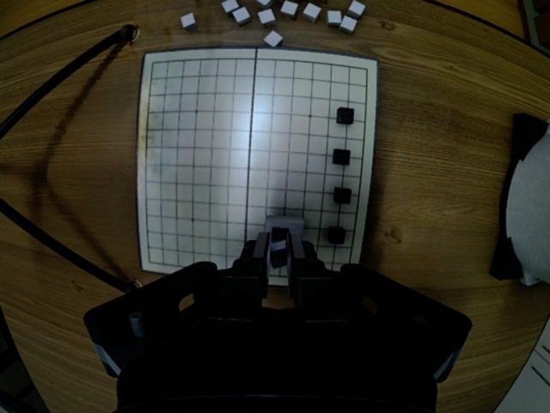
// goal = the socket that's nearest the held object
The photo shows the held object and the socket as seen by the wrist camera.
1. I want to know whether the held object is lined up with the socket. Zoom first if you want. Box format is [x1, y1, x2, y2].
[240, 190, 340, 290]
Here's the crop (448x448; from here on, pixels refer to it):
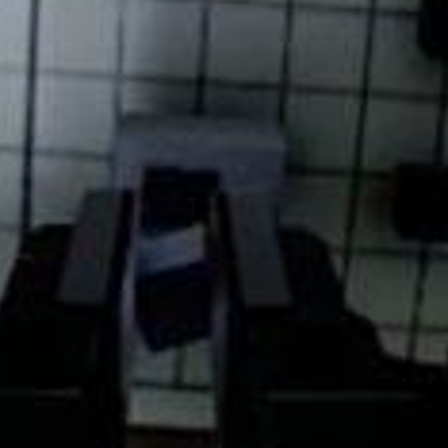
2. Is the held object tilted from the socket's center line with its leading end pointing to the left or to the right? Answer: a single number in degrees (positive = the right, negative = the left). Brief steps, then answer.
Leading end at (176, 271)
10 mm back along its center line: (176, 305)
If it were straight, that would be at (175, 298)
The difference has a component of 1.6 px to the right
At about 7.86 px/mm, that's 1.6 / 7.86 = 0.2 mm
Its rear end leans asin(0.2 / 10) = 1° that way, so its leading end points to the left
Answer: -1
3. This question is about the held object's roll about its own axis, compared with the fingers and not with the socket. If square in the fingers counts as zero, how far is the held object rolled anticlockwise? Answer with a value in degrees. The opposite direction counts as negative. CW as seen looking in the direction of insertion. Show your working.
Across its leading end, its midline runs from (137, 283) to (215, 258)
Square in the fingers, that would run from (135, 270) to (217, 271)
So it's rolled about 20° anticlockwise
Answer: +20
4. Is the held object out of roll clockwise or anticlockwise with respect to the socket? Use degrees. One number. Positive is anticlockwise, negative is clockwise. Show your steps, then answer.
Across its leading end, its midline runs from (137, 283) to (215, 258)
Matched to the socket, that would run from (135, 268) to (217, 273)
So it's rolled about 23° anticlockwise
Answer: +23
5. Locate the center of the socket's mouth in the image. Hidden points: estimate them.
(179, 205)
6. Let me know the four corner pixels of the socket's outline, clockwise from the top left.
(143, 165), (221, 170), (215, 244), (138, 238)
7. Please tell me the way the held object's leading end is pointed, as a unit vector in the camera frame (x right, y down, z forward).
[0.01, -0.28, 0.96]
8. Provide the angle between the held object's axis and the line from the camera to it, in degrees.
25
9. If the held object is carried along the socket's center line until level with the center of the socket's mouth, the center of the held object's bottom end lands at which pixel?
(179, 206)
